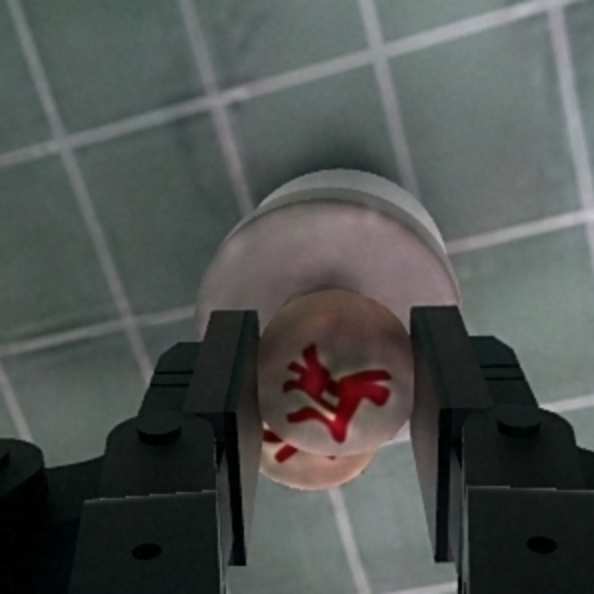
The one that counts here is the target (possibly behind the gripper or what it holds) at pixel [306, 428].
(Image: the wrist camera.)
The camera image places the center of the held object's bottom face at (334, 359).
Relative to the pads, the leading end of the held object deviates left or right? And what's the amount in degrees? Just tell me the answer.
0 degrees
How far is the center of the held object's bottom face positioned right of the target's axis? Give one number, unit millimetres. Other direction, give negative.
2.0
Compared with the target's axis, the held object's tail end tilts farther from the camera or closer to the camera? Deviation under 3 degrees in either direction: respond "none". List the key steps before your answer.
If it were straight, the held object would be seen about 23° from end-on
It's seen about 29° from end-on
Its tail end leans 29 - 23 = 6° farther from the camera, so its leading end points closer to the camera
So: farther
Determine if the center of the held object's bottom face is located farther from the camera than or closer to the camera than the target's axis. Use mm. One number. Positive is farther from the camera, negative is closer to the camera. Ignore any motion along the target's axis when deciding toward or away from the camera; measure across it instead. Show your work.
Leading end at (334, 359), target at (306, 428)
Gap along the axis ≈ 5.3 mm
Pushed straight on, it lands at (337, 347)
Its miss has a component of 86.4 px closer to the camera
Scale that way ≈ 5.49 px/mm
Offset = 86.4 / 5.49 = 15.7 mm
So: -15.7
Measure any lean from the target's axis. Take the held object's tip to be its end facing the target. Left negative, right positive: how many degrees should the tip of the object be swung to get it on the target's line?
7°
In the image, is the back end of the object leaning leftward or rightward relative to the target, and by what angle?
Rightward, 7°
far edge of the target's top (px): (292, 491)
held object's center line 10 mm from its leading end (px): (335, 391)
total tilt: 8 degrees
